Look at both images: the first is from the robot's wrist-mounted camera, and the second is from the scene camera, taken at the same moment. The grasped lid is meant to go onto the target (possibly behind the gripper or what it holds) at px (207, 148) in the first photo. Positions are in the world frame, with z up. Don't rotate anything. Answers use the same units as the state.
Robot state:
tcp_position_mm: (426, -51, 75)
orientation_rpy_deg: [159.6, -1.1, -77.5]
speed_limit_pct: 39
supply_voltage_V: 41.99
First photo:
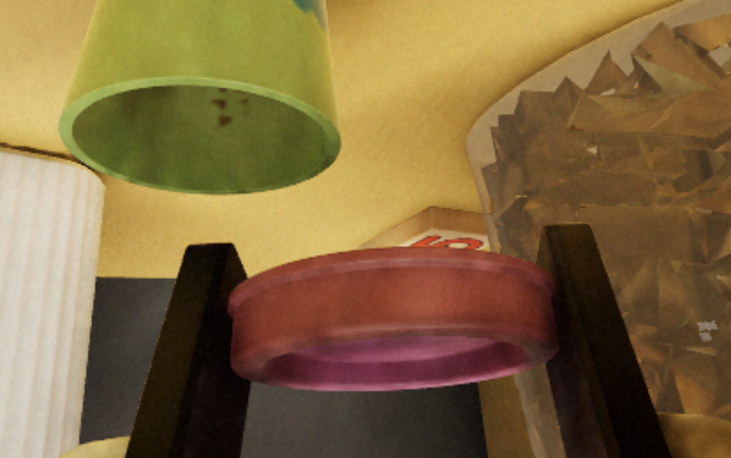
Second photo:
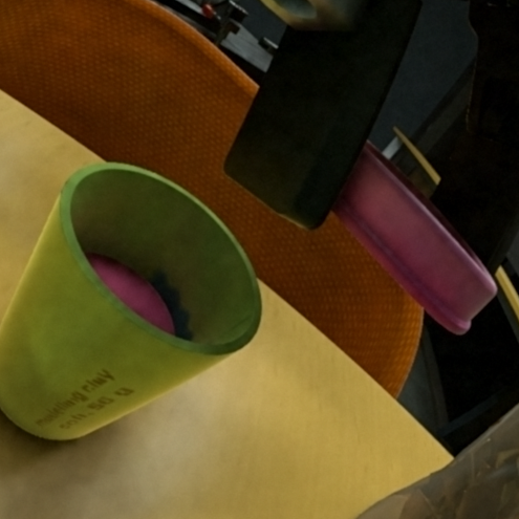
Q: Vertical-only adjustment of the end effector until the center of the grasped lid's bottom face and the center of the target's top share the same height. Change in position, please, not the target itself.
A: (0, 0, -27)

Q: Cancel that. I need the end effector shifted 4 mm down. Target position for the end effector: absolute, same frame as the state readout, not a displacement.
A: (426, -51, 71)

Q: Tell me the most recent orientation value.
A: [159.6, -1.1, -77.5]
